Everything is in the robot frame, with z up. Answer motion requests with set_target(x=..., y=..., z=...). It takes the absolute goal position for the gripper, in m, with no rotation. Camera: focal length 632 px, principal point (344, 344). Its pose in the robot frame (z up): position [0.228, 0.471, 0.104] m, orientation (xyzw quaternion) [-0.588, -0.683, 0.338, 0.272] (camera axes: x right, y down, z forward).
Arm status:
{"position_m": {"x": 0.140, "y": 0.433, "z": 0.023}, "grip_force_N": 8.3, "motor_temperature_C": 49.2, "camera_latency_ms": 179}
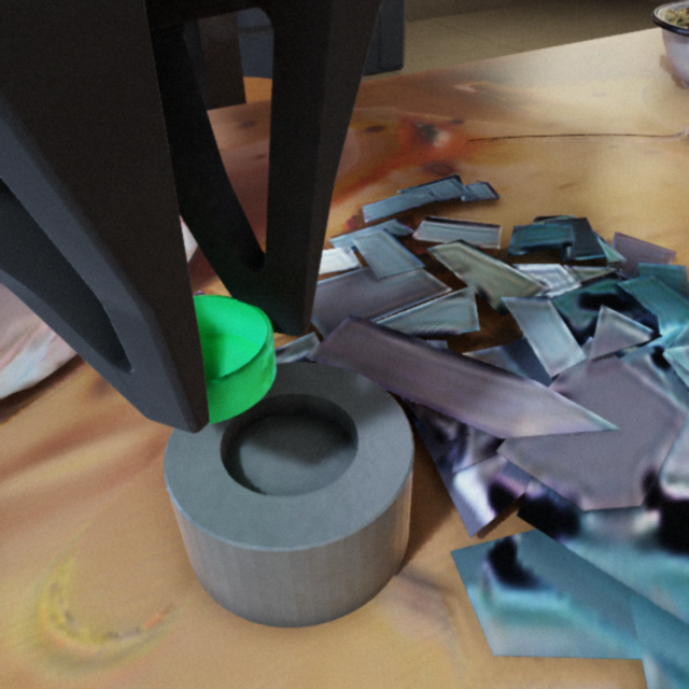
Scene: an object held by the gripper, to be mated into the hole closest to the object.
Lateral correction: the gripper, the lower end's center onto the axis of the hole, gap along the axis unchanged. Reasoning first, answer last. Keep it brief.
Now at {"x": 0.140, "y": 0.433, "z": 0.023}
Move by {"x": -0.003, "y": 0.015, "z": 0.000}
x: 0.140 - 0.003 = 0.137
y: 0.433 + 0.015 = 0.448
z: 0.023 + 0.000 = 0.023
=> set_target(x=0.137, y=0.448, z=0.023)
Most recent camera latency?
179 ms
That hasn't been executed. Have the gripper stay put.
set_target(x=0.140, y=0.433, z=0.023)
